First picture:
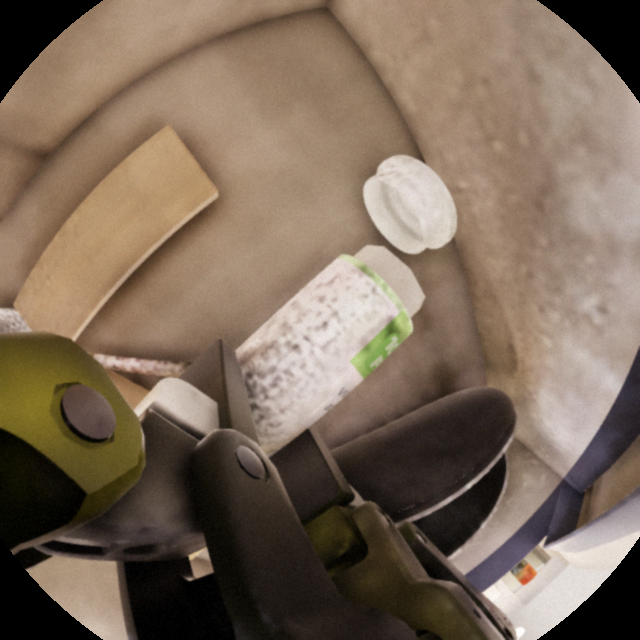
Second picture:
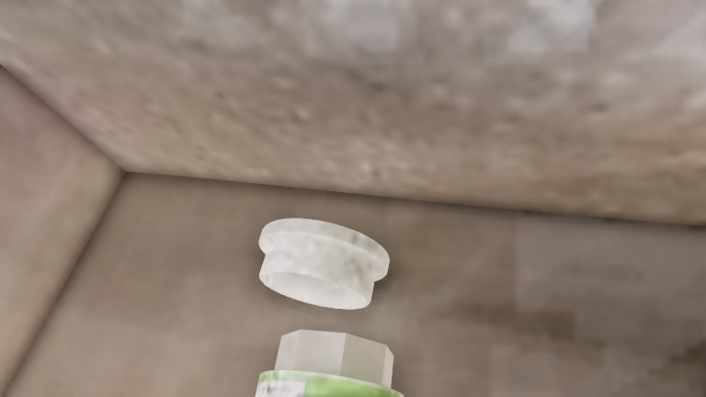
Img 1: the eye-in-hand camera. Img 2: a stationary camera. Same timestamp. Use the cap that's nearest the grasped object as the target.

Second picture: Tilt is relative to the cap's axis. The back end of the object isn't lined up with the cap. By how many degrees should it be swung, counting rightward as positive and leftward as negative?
-3°
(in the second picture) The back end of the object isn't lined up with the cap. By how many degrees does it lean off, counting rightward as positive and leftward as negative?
+3°
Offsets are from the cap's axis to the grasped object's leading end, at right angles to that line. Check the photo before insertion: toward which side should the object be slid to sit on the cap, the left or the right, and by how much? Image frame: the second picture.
The left, 8.1 mm
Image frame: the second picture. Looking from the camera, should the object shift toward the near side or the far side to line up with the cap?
Far side
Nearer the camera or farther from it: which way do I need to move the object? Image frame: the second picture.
Farther from it.
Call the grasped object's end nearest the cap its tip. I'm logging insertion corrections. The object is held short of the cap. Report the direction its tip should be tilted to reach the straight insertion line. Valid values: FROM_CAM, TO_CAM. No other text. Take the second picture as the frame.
TO_CAM
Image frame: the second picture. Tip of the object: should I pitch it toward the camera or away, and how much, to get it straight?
Toward, 4°
